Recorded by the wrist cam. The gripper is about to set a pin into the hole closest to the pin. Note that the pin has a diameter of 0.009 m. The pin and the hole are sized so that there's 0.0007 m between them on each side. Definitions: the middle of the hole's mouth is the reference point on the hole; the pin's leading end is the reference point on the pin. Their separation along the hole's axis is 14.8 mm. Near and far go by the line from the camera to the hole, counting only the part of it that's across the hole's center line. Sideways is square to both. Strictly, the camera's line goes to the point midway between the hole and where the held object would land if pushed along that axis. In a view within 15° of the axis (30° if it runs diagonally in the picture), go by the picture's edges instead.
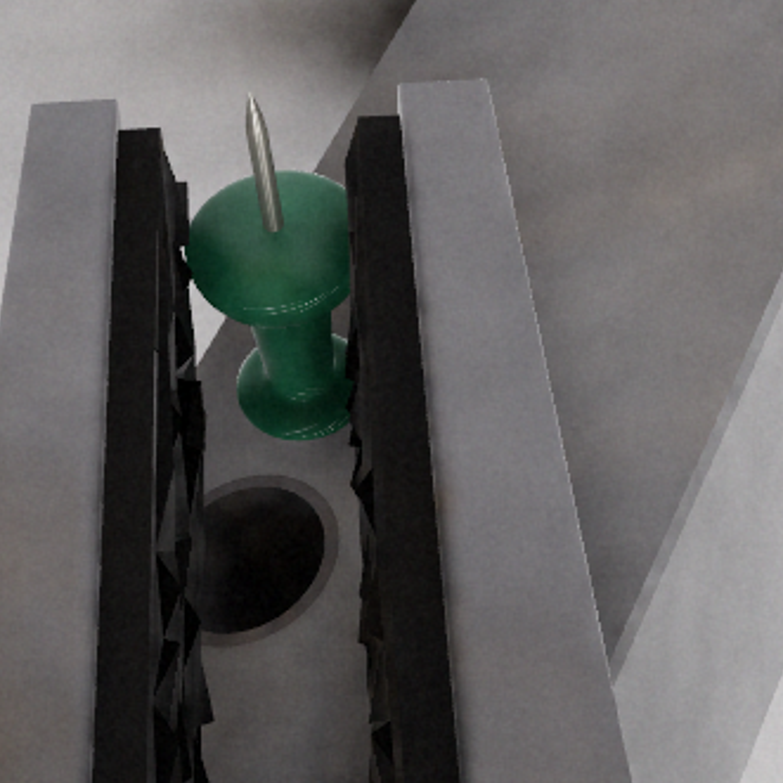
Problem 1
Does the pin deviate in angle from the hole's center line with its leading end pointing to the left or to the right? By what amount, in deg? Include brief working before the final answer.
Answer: Leading end at [303, 388]
20 mm back along its center line: [253, 124]
If it were straight, that would be at [152, 126]
The difference has a component of 84.6 px to the right
At about 21.91 px/mm, that's 84.6 / 21.91 = 3.9 mm
Its back end leans asin(3.9 / 20) = 11° that way, so its leading end points to the left
Answer: 11° left
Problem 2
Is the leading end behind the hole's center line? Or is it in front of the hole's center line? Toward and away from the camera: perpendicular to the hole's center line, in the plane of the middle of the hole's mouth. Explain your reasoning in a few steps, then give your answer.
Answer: Leading end at [303, 388], hole at [243, 558]
Gap along the axis ≈ 14.8 mm
Pushed straight in, it lands at [392, 543]
Its miss has a component of 66.6 px toward the viewer
Scale that way ≈ 13.2 px/mm
Offset = 66.6 / 13.2 = 5.0 mm
Answer: in front
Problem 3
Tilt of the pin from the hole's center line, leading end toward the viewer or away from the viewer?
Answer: away
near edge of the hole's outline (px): [277, 617]
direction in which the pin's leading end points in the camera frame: [0.16, 0.63, 0.76]
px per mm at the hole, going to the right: 16.8
